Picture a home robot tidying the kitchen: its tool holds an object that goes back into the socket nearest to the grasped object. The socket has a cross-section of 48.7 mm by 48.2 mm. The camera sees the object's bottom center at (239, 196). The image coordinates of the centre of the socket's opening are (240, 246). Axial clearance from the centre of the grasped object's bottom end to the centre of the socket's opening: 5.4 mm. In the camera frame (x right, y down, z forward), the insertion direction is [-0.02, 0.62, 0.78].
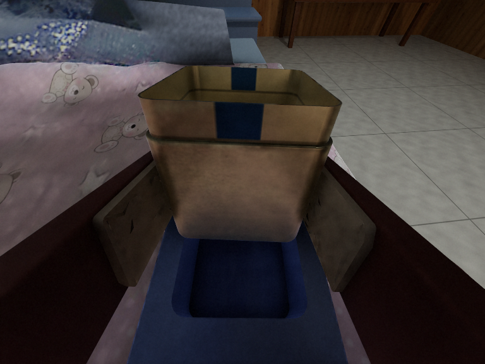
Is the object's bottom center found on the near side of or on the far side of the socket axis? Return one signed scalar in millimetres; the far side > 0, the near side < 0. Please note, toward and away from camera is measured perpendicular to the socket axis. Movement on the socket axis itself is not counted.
21.6

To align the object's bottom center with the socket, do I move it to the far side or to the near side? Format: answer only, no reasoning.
Near side

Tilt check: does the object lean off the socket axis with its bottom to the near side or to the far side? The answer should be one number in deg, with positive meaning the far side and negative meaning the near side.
-11

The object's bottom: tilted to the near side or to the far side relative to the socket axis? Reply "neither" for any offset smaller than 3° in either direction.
Near side

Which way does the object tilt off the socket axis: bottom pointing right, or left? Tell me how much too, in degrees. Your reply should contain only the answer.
1° left

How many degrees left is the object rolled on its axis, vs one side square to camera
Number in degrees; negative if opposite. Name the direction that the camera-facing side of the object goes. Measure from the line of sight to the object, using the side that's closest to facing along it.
1

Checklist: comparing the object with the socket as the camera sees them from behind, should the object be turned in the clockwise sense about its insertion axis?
No

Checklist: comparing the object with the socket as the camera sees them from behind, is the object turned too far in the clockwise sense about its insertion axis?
Yes

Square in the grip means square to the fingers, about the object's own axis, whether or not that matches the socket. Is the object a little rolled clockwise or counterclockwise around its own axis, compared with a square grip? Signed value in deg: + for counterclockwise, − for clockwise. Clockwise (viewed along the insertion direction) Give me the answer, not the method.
-1

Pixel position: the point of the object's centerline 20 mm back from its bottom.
(240, 161)

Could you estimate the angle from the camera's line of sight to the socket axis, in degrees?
19

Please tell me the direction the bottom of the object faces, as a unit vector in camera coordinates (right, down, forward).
[-0.03, 0.76, 0.65]

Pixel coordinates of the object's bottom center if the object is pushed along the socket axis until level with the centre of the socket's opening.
(239, 202)

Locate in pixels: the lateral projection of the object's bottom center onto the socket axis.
(240, 241)
